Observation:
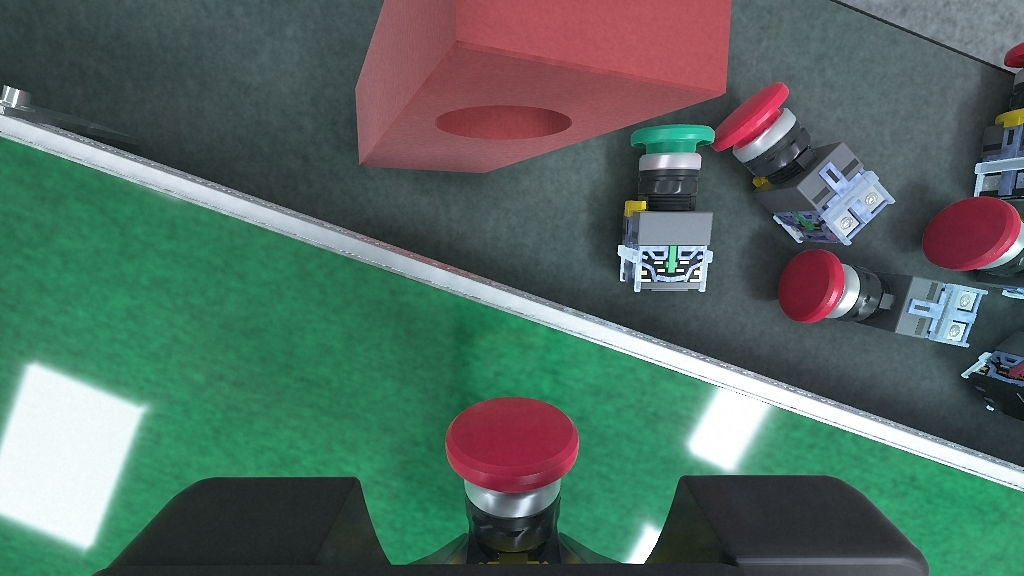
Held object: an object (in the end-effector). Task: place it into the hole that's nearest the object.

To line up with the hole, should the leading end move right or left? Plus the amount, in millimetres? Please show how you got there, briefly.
Leading end at [511, 422], hole at [503, 125]
Gap along the axis ≈ 86.6 mm
Pushed straight in, it lands at [510, 113]
Its miss has a component of 6.9 px right
Scale that way ≈ 3.57 px/mm
Offset = 6.9 / 3.57 = 1.9 mm
=> 1.9 mm left
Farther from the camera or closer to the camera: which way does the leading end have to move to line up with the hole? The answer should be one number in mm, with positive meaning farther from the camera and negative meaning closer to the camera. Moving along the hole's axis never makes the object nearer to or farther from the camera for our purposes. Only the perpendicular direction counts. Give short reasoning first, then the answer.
Leading end at [511, 422], hole at [503, 125]
Gap along the axis ≈ 86.6 mm
Pushed straight in, it lands at [510, 113]
Its miss has a component of 11.7 px closer to the camera
Scale that way ≈ 0.92 px/mm
Offset = 11.7 / 0.92 = 12.7 mm
=> 12.7
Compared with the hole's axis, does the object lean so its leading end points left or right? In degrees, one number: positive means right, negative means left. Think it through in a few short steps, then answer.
Leading end at [511, 422]
50 mm back along its center line: [513, 559]
If it were straight, that would be at [512, 574]
The difference has a component of 0.9 px right
At about 3.15 px/mm, that's 0.9 / 3.15 = 0.3 mm
Its back end leans asin(0.3 / 50) = 0° that way
=> 0
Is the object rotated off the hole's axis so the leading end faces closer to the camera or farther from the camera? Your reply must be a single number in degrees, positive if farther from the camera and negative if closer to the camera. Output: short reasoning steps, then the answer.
If it were straight, the object would be seen about 116° from end-on
It's seen about 122° from end-on
Its back end leans 122 - 116 = 6° farther from the camera, so its leading end points closer to the camera
=> -6
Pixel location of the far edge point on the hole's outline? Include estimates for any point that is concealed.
[504, 139]
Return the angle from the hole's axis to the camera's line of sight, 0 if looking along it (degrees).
77
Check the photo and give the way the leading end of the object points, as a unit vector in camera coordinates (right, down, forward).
[-0.01, -0.97, -0.25]
